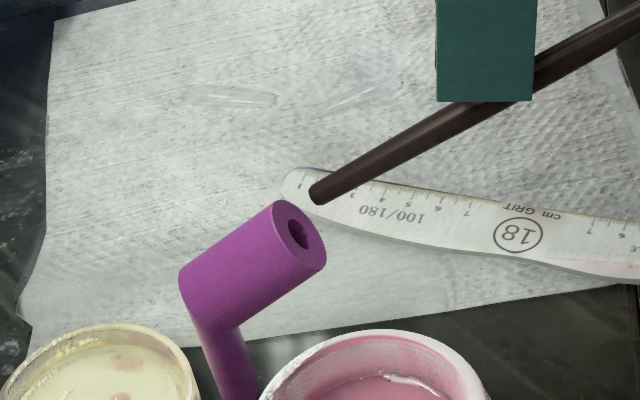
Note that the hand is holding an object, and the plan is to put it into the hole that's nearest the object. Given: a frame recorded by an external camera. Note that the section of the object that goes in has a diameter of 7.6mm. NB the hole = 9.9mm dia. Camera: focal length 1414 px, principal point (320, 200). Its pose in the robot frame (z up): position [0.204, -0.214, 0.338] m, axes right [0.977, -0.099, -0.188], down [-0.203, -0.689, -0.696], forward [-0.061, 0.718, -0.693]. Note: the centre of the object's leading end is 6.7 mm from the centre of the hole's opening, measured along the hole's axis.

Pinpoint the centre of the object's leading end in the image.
(312, 197)
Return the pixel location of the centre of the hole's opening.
(299, 234)
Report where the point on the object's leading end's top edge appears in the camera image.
(306, 188)
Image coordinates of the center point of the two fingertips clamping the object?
(482, 76)
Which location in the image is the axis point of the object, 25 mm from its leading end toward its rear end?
(385, 157)
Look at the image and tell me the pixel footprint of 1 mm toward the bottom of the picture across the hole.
3.6
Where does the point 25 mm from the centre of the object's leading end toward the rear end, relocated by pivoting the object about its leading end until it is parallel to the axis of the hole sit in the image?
(380, 149)
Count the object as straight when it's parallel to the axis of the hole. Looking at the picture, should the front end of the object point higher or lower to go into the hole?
lower
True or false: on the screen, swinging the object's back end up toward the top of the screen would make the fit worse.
False
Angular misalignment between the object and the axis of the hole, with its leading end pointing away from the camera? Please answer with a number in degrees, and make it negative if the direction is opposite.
-1
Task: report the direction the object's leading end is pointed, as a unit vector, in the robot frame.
[-0.90, 0.05, -0.43]
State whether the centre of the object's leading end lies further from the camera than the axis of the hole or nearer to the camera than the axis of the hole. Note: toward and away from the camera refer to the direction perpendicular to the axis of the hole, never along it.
Further
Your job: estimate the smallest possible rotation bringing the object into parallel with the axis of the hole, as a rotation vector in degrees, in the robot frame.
[-1, -5, 2]
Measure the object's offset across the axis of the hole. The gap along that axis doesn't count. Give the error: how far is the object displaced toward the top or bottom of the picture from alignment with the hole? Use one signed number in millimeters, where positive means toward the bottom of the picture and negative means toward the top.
-6.4 mm
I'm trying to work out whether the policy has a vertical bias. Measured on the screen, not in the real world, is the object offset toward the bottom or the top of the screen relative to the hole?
Top
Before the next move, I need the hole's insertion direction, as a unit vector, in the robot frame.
[-0.86, 0.00, -0.50]
